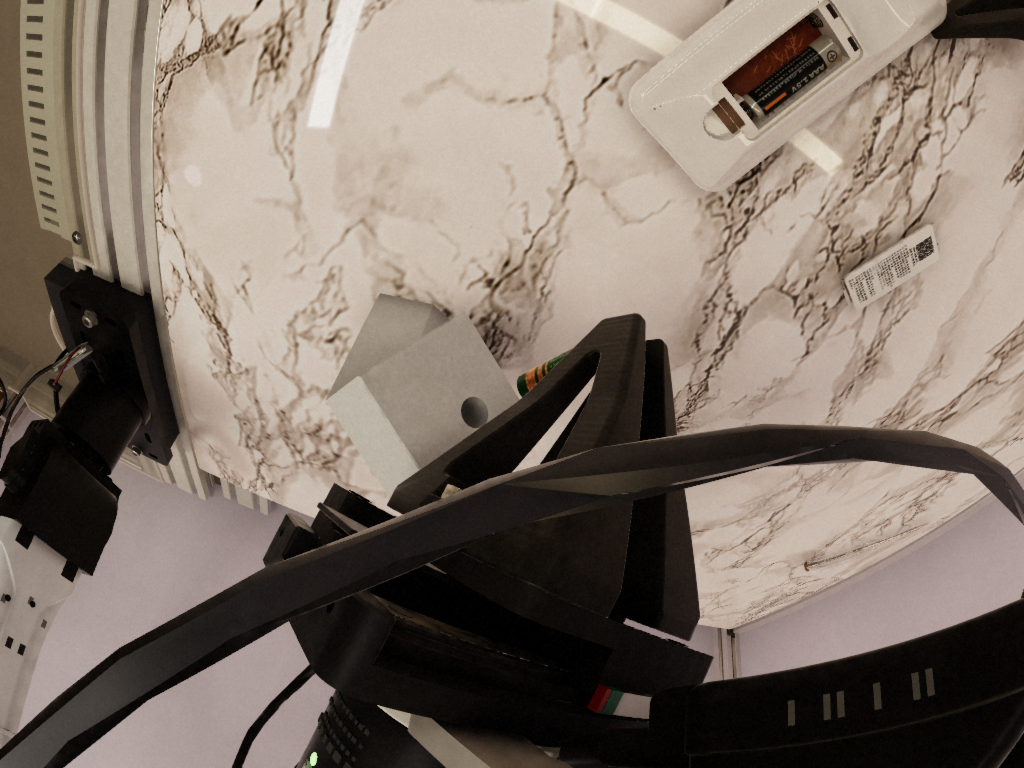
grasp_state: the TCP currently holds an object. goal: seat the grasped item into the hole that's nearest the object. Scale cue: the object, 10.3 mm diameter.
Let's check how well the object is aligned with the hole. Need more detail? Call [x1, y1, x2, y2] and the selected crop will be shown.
[450, 350, 560, 460]
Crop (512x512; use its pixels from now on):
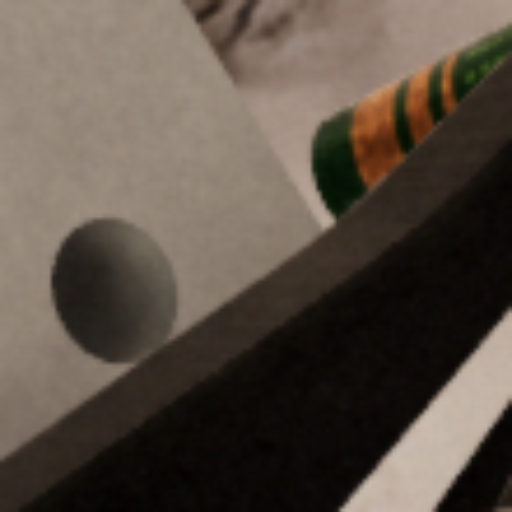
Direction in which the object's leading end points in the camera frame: [-0.69, 0.35, 0.63]
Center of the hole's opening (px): (115, 290)
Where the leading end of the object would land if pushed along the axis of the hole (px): (128, 263)

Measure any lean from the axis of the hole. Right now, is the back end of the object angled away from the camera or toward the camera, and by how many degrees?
Away from the camera, 11 degrees
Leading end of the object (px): (350, 185)

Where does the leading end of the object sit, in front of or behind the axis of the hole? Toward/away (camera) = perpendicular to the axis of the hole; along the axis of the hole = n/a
Behind
